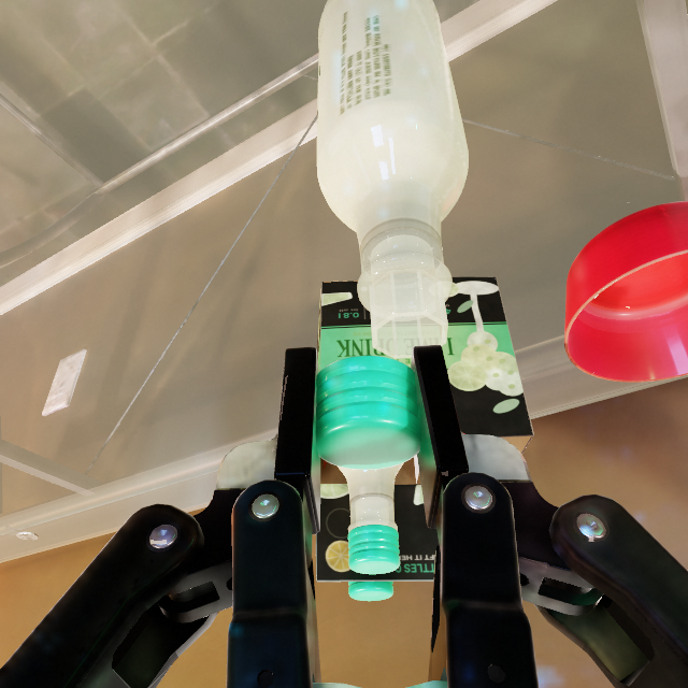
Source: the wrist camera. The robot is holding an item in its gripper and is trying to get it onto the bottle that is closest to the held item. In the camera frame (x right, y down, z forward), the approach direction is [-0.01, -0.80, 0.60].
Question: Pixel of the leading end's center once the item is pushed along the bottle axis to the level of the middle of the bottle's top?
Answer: (363,341)
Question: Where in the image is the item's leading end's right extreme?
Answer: (419,379)
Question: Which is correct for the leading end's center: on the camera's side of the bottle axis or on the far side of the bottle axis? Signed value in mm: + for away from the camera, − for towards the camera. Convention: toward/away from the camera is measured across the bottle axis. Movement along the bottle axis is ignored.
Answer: +1
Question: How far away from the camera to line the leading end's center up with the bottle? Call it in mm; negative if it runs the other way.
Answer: -1
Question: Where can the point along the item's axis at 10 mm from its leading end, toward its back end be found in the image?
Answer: (367,419)
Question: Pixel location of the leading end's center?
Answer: (365,383)
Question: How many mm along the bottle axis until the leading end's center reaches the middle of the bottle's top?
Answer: 13 mm
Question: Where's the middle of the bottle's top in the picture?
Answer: (409,336)
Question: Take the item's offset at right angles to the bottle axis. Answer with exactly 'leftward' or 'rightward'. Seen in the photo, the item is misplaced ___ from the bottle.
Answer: leftward
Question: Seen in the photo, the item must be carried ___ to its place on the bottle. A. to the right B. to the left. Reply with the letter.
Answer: A
